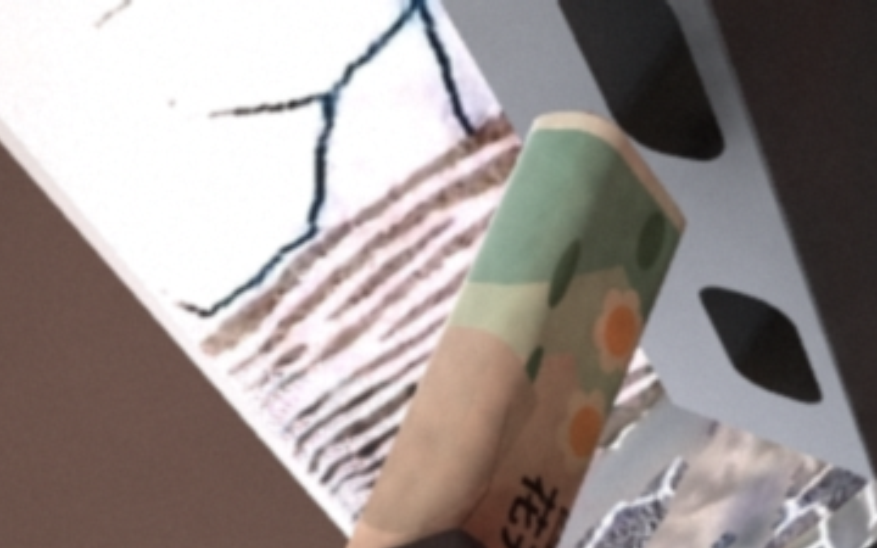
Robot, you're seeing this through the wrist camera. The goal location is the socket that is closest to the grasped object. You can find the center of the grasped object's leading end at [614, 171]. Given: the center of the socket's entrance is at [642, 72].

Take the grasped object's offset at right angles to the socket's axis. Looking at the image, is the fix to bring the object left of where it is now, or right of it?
The fix is to bring it left.
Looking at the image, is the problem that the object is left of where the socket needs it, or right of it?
It's right of it.
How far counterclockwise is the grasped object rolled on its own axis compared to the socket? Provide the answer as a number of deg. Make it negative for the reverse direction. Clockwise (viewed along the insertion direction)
4
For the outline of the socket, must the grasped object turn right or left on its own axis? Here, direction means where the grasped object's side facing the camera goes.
Right
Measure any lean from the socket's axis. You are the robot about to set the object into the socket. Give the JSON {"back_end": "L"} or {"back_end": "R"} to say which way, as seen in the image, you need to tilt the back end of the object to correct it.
{"back_end": "L"}
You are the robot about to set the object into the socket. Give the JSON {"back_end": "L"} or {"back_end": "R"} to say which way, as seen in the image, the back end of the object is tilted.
{"back_end": "R"}
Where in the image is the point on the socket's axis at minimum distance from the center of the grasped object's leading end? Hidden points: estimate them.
[578, 158]
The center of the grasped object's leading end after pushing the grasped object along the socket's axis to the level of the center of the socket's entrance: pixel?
[677, 83]
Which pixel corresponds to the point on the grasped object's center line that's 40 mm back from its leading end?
[481, 486]
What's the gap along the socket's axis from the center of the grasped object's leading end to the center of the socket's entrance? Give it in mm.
13.6 mm
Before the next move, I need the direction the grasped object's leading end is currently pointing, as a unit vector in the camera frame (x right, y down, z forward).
[0.38, -0.91, 0.18]
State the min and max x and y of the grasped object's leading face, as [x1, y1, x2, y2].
[536, 106, 688, 228]
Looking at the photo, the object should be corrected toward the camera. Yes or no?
No
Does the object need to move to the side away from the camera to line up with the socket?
Yes
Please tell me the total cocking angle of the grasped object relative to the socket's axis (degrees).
12°
